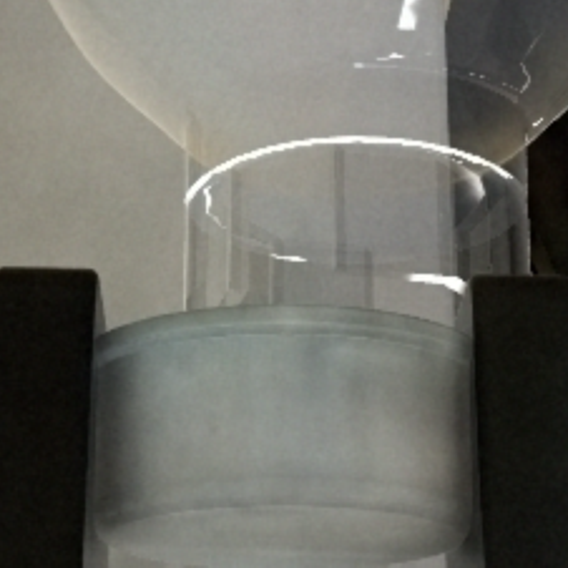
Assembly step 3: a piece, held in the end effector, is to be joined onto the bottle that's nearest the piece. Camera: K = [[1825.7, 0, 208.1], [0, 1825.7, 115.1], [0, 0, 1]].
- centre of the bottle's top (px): x=356, y=318
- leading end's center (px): x=282, y=364
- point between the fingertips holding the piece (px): x=284, y=320
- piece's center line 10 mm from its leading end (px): x=283, y=505
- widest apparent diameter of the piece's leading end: 414 px
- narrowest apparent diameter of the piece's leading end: 113 px
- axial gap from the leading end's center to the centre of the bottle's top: 4.1 mm
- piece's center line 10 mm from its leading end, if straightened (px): x=282, y=505
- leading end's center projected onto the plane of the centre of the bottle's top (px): x=282, y=309

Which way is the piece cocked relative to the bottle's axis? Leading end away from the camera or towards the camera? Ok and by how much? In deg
1° towards

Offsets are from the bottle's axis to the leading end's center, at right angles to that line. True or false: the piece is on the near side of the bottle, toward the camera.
True

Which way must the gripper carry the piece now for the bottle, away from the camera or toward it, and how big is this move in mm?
Away from the camera, 1.9 mm.
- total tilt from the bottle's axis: 1°
